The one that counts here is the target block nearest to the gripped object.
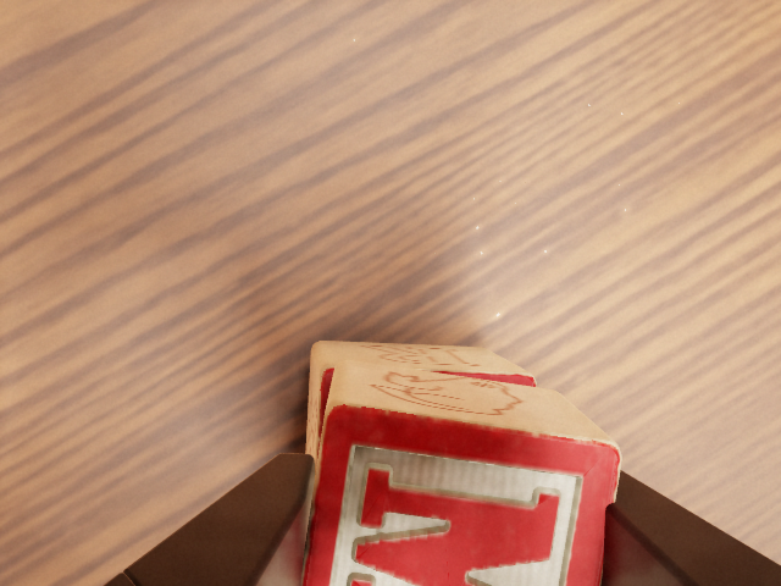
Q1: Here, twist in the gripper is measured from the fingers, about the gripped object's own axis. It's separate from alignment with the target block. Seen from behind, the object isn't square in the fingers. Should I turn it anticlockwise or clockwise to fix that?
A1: anticlockwise

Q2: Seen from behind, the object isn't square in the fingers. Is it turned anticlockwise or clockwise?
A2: clockwise

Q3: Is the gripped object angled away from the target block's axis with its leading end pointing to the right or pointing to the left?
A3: right

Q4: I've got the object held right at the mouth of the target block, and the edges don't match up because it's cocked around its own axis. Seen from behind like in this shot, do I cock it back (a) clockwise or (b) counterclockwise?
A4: b

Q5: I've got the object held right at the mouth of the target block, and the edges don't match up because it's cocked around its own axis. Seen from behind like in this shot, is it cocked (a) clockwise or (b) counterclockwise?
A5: a

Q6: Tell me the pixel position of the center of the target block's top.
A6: [425, 478]

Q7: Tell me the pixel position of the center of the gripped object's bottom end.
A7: [432, 486]

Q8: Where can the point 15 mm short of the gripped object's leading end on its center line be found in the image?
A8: [441, 522]

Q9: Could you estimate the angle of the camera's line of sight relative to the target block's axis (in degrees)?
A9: 17

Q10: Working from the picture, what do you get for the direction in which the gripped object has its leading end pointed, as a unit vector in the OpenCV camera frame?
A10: [-0.03, -0.07, 1.00]

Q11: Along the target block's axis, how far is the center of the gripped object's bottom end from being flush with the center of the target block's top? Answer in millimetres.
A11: 4.6 mm

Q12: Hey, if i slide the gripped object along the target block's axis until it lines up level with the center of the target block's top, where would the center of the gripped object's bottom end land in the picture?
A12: [426, 476]
